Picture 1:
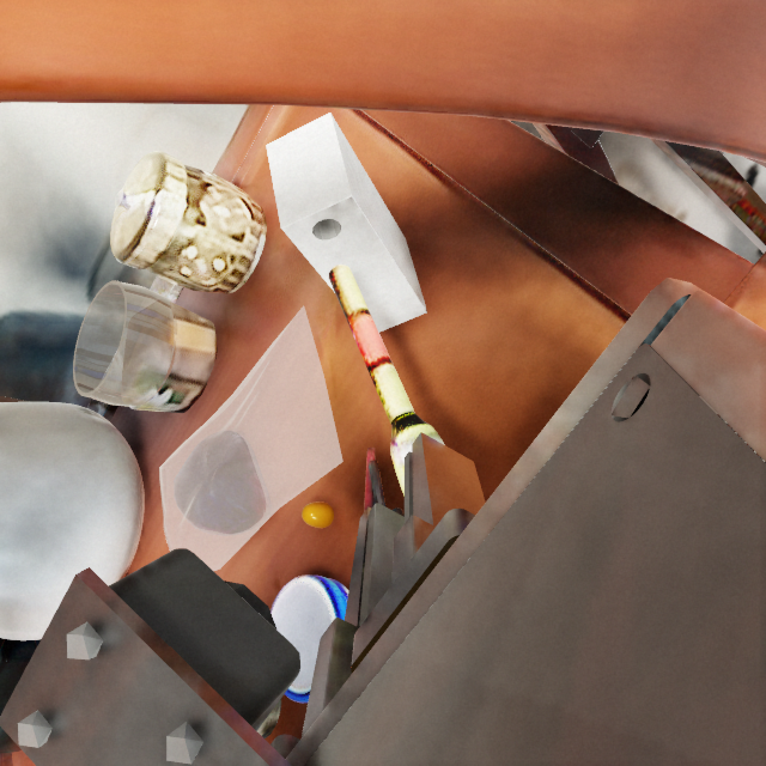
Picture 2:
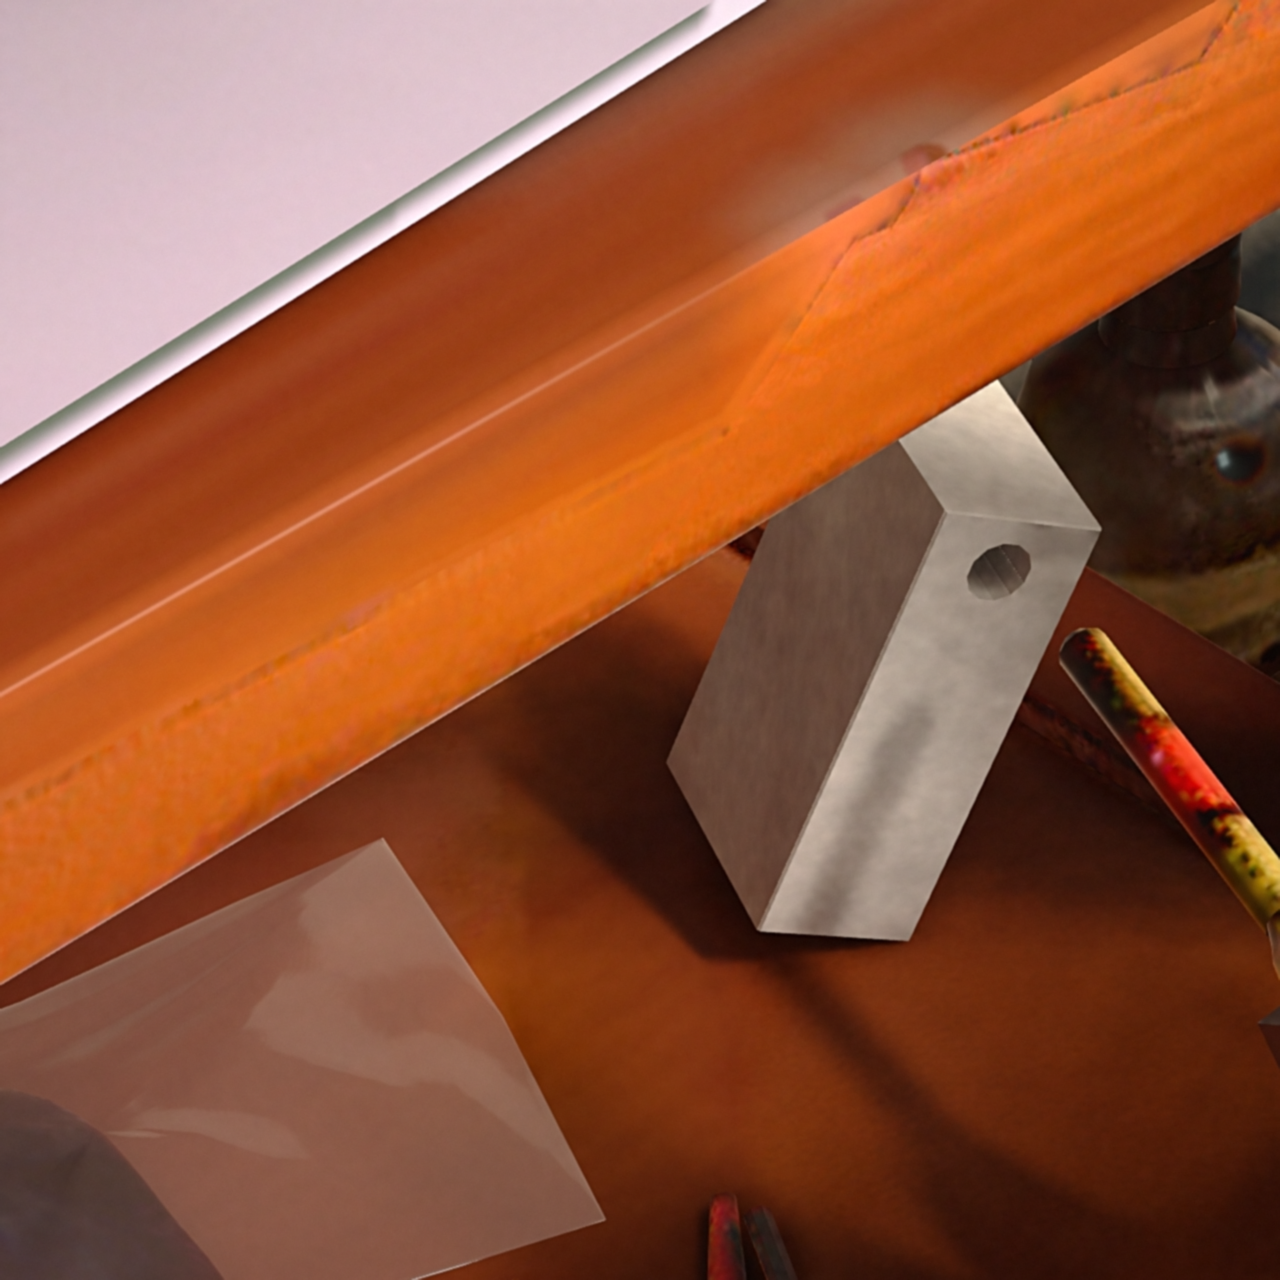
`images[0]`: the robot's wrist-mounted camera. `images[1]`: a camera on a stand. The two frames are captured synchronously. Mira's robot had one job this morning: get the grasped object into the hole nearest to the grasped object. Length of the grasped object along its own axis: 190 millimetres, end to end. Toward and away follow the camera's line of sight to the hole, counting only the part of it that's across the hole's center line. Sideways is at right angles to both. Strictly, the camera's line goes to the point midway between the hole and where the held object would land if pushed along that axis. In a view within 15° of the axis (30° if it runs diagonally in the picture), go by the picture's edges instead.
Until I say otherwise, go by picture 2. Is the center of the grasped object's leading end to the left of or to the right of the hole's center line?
Right
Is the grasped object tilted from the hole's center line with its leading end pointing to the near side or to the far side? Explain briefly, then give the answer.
If it were straight, the grasped object would be seen about 45° from end-on
It's seen about 53° from end-on
Its back end leans 53 - 45 = 8° to the far side, so its leading end points to the near side
So: Near side
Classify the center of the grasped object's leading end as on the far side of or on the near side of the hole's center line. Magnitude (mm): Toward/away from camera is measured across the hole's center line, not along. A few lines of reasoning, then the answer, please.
Picture 2: leading end at [1076, 641], hole at [999, 572]
Picture 1: leading end at [338, 269], hole at [326, 229]
Let g be the gap along the axis, d the offset away from picture 2's camera, and s the offset to the right in picture 2
s ≈ 3.5 mm
In picture 2 it looks 13.4 mm out along the axis: 0.69 g + 0.72 d = 13.4
In picture 1 it looks 0.6 mm across the axis (right is positive): 0.92 d + 0.39 s = 0.6
Solving: g = 20.3 mm, d = -0.8 mm
So: 0.8 mm to the near side
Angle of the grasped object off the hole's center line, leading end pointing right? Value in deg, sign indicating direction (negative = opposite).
-3
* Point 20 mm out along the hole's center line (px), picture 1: [337, 277]
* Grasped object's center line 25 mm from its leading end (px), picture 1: [365, 333]
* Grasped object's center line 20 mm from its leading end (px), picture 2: [1151, 739]
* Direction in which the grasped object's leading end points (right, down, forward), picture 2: [-0.43, -0.64, 0.64]
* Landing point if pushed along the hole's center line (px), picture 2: [1018, 554]
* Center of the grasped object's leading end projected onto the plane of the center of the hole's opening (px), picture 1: [327, 221]
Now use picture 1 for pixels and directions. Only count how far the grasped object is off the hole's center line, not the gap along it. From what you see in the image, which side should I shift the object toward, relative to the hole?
The left
